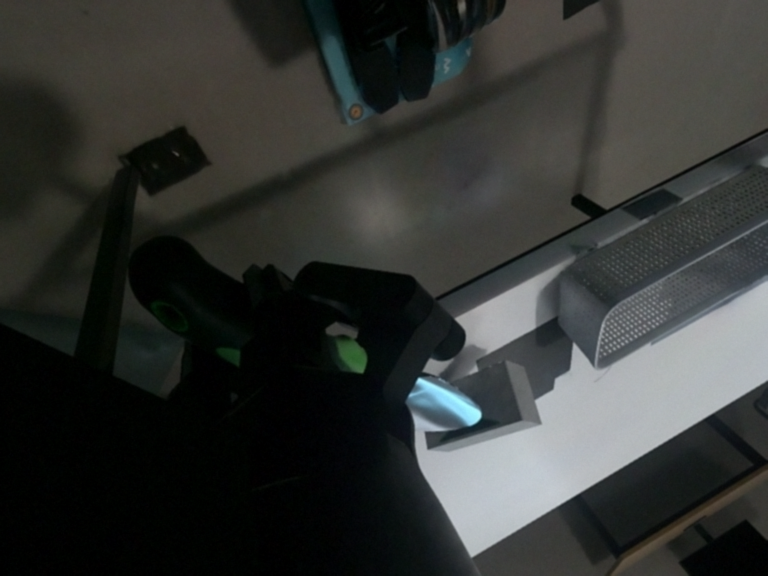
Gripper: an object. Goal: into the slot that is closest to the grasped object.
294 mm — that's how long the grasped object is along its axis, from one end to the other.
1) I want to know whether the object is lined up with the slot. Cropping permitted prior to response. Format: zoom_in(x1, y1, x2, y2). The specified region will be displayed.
zoom_in(170, 226, 520, 576)
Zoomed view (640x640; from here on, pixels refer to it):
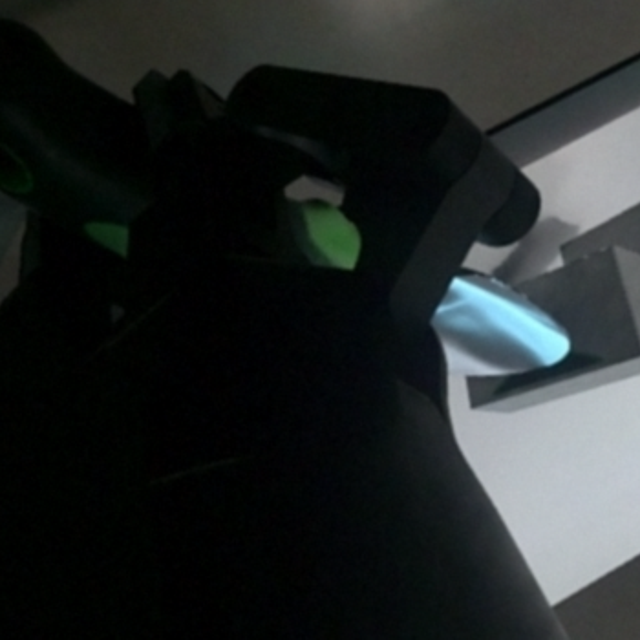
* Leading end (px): (537, 366)
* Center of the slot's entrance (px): (543, 368)
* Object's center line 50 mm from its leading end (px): (489, 340)
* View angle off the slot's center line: 34°
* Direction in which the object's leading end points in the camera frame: [0.54, 0.46, 0.71]
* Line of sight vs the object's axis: 26°
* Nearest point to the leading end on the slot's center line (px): (533, 367)
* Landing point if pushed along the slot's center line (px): (547, 368)
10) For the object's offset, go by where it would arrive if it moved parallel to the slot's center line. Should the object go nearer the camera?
No
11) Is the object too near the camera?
Yes
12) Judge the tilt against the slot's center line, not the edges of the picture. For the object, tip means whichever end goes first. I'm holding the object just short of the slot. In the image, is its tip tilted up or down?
Down
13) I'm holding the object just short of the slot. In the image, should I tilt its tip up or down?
Up
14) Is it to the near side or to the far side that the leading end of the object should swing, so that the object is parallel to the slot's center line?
Near side
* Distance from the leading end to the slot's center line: 2.1 mm
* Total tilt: 13°
